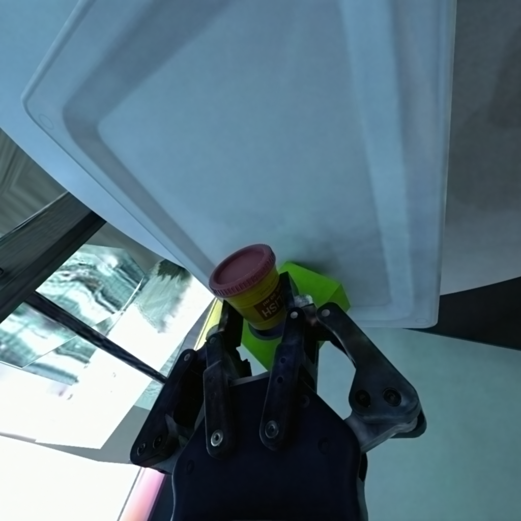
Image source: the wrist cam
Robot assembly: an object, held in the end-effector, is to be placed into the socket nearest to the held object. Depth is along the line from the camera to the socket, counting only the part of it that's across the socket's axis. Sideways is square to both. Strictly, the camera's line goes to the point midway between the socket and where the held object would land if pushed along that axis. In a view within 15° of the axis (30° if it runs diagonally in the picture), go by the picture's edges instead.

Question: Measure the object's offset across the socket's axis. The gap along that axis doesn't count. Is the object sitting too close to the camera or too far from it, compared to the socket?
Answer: Too close
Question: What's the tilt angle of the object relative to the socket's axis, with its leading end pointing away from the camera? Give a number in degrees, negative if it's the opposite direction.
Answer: -11
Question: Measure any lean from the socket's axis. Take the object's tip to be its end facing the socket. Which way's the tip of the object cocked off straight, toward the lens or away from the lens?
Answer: Toward
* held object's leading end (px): (269, 311)
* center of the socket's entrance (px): (271, 313)
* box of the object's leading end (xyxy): [250, 295, 290, 330]
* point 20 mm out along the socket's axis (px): (261, 301)
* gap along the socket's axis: 16.8 mm
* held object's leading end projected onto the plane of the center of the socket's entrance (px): (278, 321)
